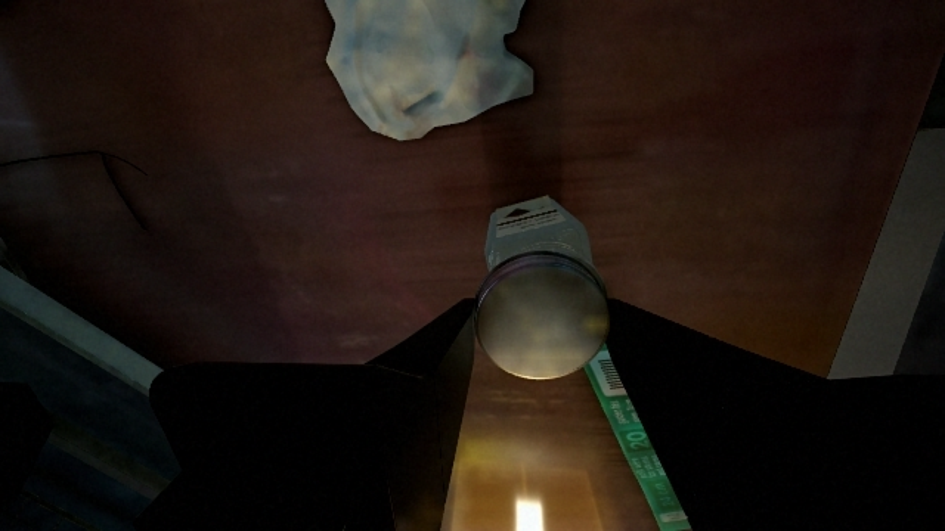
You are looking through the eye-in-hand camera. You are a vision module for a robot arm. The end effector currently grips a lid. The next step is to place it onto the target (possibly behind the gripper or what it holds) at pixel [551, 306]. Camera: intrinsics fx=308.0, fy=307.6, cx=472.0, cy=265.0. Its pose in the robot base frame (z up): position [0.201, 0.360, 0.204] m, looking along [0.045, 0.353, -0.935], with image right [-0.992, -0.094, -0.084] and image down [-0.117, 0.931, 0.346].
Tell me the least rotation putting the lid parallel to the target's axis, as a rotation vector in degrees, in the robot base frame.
[0, 0, 0]
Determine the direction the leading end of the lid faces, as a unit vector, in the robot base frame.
[0.00, 0.00, -1.00]
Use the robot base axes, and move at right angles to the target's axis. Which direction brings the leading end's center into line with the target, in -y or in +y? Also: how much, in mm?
-y, 2 mm
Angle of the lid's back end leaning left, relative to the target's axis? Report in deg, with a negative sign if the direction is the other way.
0
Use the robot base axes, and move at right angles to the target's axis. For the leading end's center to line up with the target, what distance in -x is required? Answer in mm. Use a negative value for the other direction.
+5
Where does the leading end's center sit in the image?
(537, 310)
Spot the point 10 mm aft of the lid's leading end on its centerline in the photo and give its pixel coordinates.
(540, 325)
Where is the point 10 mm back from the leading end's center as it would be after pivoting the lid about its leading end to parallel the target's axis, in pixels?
(540, 325)
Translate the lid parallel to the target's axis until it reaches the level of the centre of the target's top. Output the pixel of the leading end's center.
(536, 308)
